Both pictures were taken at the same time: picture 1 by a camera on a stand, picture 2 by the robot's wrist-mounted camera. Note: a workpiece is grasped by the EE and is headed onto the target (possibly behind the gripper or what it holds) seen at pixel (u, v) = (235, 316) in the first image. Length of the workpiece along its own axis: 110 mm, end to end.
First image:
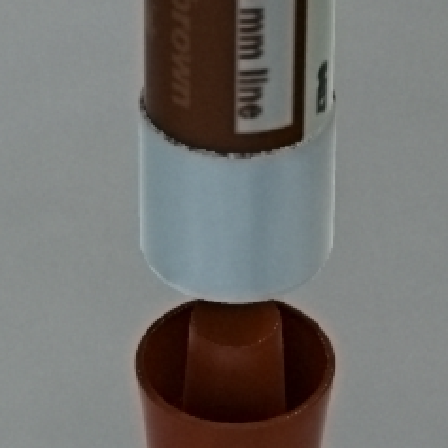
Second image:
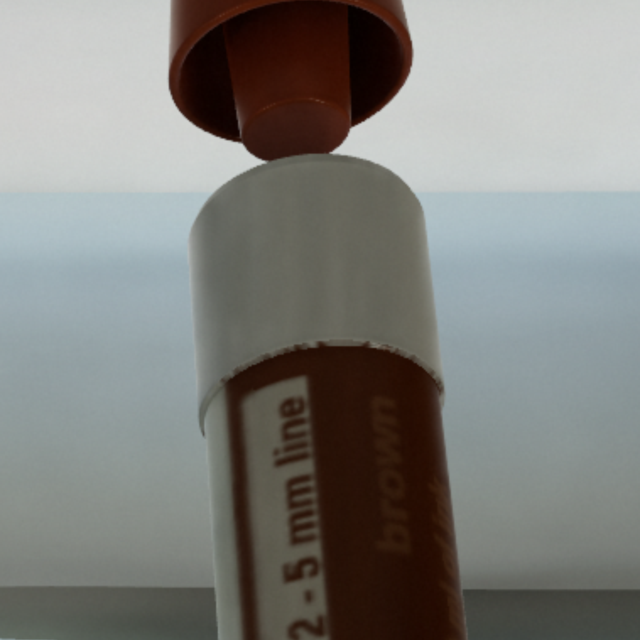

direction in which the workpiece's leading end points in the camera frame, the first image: [0.03, 0.76, 0.65]
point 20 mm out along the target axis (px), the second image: (320, 362)
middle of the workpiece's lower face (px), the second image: (304, 225)
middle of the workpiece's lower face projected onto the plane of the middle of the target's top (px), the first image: (234, 315)
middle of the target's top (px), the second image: (296, 133)
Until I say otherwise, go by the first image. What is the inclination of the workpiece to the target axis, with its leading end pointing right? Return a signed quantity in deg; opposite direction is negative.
0
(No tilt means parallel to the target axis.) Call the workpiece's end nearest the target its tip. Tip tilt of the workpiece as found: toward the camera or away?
As found, the tip is tilted 5° toward the camera.
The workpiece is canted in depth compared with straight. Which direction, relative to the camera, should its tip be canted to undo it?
Away from the camera
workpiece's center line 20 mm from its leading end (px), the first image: (239, 69)
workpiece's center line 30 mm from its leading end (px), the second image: (338, 572)
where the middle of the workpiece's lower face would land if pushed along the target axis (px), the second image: (294, 133)
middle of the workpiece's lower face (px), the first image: (235, 249)
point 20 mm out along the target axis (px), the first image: (238, 151)
